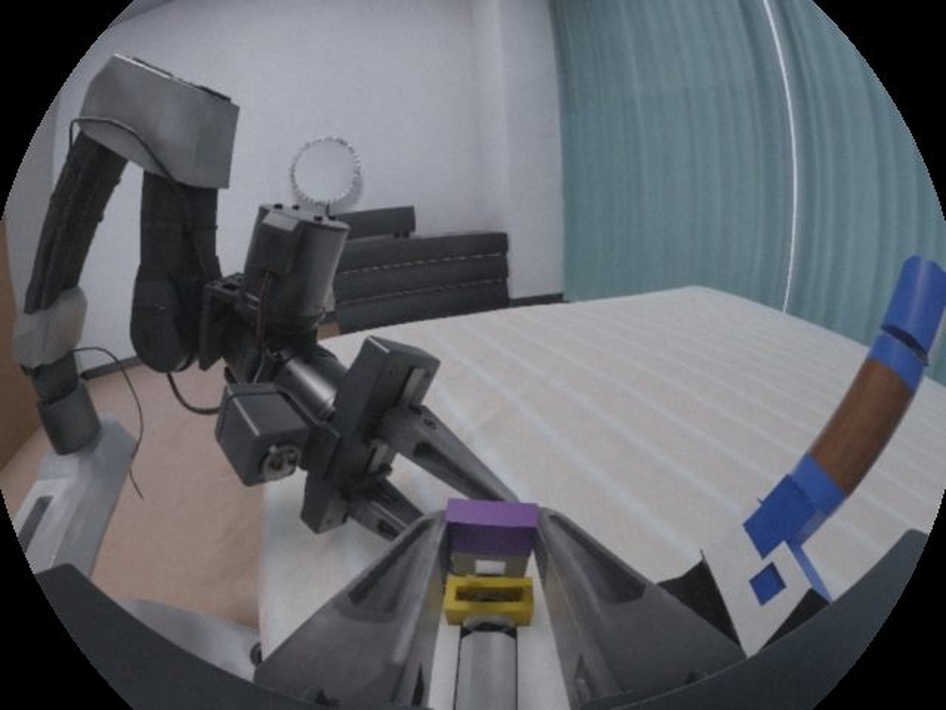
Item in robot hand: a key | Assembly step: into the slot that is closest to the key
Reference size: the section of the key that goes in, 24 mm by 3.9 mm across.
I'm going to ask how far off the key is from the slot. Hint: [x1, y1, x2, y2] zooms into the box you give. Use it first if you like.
[420, 470, 580, 630]
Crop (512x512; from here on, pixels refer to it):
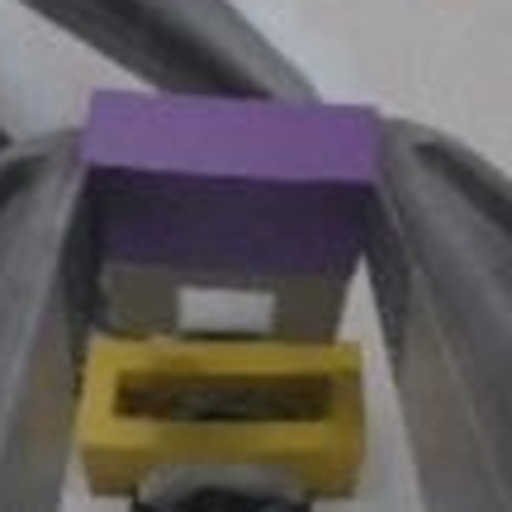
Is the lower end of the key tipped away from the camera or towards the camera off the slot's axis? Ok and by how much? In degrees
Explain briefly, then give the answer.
If it were straight, the key would be seen about 30° from end-on
It's seen about 23° from end-on
Its back end leans 30 - 23 = 7° towards the camera, so its lower end points away from the camera
=> Away, 7°
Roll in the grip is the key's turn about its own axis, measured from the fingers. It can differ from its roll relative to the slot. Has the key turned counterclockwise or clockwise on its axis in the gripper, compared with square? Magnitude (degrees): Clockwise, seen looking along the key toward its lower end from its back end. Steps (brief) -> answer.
Across its lower end, its midline runs from [124, 325] to [327, 340]
Square in the fingers, that would run from [123, 335] to [326, 330]
So it's rolled about 6° clockwise
=> Clockwise, 6°
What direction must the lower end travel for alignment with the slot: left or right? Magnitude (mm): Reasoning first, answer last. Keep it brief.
Lower end at [225, 335], slot at [223, 397]
Gap along the axis ≈ 7.9 mm
Pushed straight in, it lands at [225, 366]
Its miss has a component of 2.0 px right
Scale that way ≈ 8.76 px/mm
Offset = 2.0 / 8.76 = 0.2 mm
=> Left, 0.2 mm
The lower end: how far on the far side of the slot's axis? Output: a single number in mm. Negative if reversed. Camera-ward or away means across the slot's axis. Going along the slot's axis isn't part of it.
4.3
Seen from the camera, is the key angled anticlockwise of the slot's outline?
No
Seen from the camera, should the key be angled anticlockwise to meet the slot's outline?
Yes
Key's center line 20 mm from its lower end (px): [227, 258]
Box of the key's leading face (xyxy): [122, 315, 327, 351]
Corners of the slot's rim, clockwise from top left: [116, 371], [331, 373], [333, 419], [112, 417]
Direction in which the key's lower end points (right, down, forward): [0.03, 0.87, 0.50]
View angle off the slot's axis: 26°
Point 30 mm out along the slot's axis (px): [223, 262]
